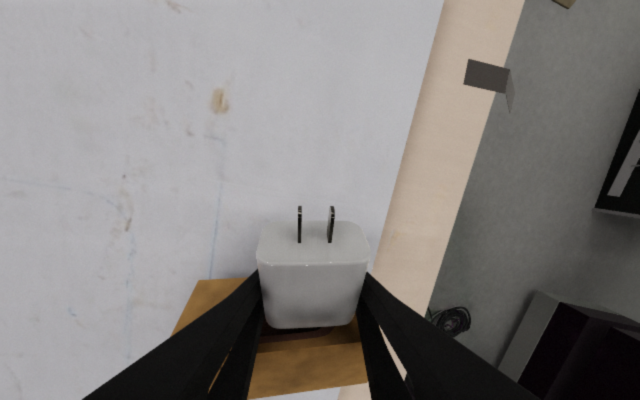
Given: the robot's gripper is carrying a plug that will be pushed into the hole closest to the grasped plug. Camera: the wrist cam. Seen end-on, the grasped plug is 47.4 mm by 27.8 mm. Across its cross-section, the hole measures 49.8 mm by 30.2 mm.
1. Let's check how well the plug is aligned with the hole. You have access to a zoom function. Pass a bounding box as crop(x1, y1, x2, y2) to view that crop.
crop(170, 110, 460, 400)
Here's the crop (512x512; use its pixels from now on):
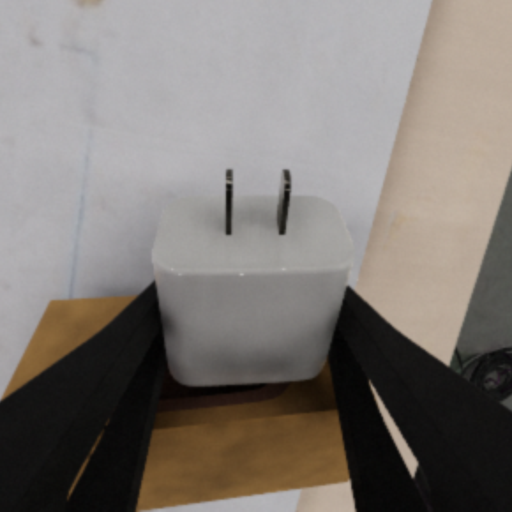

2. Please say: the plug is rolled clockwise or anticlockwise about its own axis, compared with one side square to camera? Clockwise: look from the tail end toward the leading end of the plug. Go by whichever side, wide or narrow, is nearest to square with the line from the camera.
anticlockwise

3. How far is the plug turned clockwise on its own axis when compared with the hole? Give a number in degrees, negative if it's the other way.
2.4

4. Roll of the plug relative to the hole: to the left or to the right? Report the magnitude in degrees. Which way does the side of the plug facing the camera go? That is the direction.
left, 2.4 deg

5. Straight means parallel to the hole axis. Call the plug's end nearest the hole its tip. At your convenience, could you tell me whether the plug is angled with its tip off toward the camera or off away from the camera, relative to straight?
Away

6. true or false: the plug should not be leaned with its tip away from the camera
true

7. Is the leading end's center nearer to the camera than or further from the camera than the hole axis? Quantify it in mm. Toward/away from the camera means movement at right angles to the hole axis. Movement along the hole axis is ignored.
nearer, 1.6 mm

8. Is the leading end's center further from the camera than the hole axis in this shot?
no

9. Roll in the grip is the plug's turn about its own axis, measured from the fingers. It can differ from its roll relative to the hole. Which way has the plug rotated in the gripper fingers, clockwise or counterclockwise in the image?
Counterclockwise

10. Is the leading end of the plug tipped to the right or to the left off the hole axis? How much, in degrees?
right, 0.4 deg
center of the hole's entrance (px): (197, 346)
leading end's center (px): (247, 340)
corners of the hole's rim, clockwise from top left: (127, 311), (266, 302), (280, 388), (103, 405)
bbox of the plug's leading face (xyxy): [171, 302, 323, 388]
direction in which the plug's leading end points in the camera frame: [-0.06, 0.86, 0.51]
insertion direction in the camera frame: [-0.07, 0.88, 0.48]
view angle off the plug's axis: 31.2 deg
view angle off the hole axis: 33.2 deg
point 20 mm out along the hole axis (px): (195, 305)
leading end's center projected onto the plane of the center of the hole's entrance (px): (247, 348)
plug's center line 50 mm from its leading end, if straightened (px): (255, 216)
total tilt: 2.5 deg
